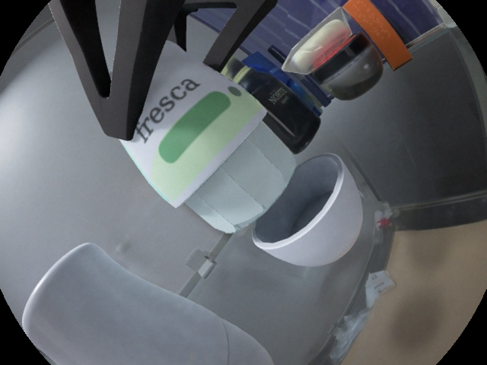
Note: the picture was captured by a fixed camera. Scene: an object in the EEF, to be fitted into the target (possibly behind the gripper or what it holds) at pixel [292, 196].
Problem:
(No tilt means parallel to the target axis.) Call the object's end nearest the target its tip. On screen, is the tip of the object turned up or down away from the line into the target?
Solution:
down
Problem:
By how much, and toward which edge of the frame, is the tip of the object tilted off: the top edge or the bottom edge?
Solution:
2° toward the bottom edge
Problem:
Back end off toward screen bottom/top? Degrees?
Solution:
Toward screen top, 2°
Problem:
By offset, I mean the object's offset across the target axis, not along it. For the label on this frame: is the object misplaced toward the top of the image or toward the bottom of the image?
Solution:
Bottom
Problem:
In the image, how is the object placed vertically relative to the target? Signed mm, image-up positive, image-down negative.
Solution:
-10 mm
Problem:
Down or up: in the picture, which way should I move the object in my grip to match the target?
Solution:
up
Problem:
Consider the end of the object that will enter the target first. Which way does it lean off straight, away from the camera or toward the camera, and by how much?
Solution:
Away from the camera, 3°
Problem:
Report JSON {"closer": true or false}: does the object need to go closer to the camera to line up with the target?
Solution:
{"closer": true}
